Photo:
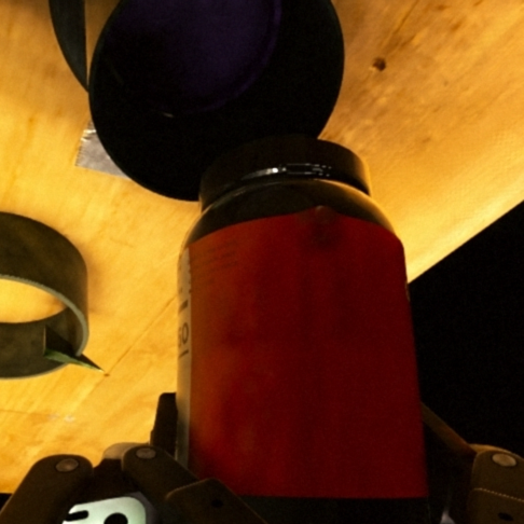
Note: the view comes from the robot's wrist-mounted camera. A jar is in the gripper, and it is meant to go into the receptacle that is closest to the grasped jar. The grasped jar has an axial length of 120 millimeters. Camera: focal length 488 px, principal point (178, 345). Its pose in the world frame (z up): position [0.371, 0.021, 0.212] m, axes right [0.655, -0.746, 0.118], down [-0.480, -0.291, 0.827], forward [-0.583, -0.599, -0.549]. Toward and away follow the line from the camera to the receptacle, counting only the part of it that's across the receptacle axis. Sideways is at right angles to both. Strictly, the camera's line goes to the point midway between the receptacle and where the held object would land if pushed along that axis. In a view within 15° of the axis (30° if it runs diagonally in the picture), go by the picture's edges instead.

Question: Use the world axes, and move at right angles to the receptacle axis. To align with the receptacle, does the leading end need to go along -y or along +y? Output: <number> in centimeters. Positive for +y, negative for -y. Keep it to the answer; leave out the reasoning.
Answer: 3.2
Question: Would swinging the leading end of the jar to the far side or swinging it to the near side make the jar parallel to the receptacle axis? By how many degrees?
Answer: Far side, 15.4°
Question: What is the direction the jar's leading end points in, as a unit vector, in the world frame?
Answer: [0.33, 0.12, -0.94]
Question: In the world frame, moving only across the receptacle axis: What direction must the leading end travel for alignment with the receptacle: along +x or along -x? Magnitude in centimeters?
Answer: +x, 0.4 cm
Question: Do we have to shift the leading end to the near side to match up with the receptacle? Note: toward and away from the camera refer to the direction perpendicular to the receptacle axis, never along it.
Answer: Yes
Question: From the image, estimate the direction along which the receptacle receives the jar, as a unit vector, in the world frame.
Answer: [0.00, 0.00, -1.00]
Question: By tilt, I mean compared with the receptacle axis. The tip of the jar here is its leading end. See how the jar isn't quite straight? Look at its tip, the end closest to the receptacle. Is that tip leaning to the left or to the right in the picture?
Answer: Right
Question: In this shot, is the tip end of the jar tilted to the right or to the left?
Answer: It's tilted to the right.
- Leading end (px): (281, 188)
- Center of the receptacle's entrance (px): (217, 101)
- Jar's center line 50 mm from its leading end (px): (286, 328)
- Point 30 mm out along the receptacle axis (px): (234, 160)
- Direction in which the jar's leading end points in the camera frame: [0.02, -0.97, 0.25]
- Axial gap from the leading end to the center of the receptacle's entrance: 1.4 cm
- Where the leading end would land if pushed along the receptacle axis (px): (271, 162)
